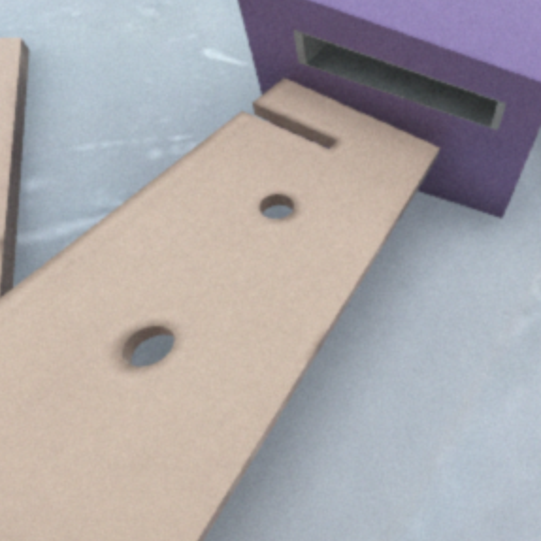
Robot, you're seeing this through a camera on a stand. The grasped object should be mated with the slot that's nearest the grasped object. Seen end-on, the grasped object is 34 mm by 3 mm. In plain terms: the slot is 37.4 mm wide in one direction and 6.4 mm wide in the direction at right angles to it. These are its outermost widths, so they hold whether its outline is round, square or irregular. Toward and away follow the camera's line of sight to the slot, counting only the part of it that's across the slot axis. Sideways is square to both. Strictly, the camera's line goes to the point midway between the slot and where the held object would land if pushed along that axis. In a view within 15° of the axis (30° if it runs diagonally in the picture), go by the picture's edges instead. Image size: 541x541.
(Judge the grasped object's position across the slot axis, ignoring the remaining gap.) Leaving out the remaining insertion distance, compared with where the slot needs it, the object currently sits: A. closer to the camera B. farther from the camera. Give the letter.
B
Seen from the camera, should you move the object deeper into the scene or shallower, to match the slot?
Shallower
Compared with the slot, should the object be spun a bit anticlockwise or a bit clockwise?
anticlockwise
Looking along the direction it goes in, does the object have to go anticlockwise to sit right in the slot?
Yes
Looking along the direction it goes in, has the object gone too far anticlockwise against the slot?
No
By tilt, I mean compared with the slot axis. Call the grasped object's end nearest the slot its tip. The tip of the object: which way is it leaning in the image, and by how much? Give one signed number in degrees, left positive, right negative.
-4°
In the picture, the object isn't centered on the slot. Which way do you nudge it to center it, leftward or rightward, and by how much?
Rightward, 1.9 mm
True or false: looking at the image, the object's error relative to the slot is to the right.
False
